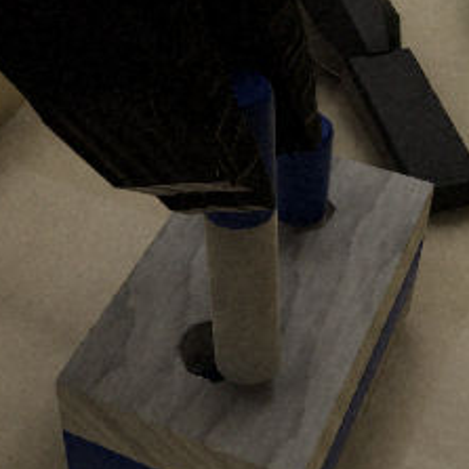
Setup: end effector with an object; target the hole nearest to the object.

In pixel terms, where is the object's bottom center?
(247, 361)

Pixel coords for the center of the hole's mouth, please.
(216, 348)

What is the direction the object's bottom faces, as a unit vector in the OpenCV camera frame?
[0.11, 0.80, 0.59]

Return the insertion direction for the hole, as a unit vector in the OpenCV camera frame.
[0.05, 0.75, 0.66]

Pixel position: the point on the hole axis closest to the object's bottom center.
(217, 335)

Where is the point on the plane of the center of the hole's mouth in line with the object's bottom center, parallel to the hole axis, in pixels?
(247, 374)

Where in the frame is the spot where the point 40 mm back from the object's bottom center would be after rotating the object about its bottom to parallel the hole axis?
(258, 132)

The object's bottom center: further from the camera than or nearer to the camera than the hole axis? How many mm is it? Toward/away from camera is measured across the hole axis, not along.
nearer, 4.2 mm

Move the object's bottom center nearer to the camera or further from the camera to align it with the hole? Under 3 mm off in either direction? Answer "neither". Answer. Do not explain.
further

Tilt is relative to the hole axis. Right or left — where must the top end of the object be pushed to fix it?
It must be pushed to the right.

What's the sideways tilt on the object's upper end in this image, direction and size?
Left, 4°

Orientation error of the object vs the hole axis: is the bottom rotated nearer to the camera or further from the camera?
nearer
